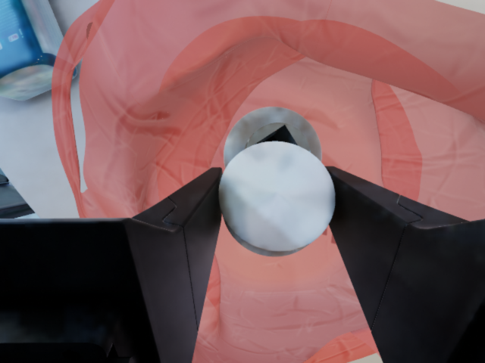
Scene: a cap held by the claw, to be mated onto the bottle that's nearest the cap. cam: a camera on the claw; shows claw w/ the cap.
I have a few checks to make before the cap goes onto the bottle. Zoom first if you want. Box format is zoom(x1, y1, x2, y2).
zoom(180, 60, 400, 280)
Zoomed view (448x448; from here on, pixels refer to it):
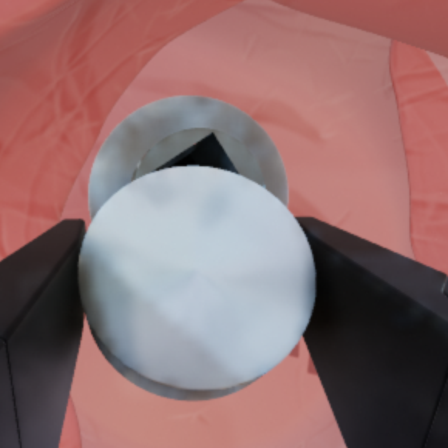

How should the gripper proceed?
Swing the cap's tail end 25 degrees toward the bottom of the picture, pivoting on its leading end. Move the cap 4.9 mm right and 19.3 mm toward the top of the picture. Then guide it straight on.

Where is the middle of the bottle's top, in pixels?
[198, 194]

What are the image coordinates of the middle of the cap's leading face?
[188, 293]

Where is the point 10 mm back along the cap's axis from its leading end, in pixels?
[194, 277]

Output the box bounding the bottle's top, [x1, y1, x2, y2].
[133, 128, 264, 259]

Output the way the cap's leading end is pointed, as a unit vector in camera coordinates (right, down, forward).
[0.01, 0.36, 0.93]

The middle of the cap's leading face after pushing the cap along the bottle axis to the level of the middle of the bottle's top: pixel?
[177, 276]

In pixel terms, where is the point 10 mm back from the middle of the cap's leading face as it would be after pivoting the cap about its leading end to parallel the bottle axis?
[194, 302]
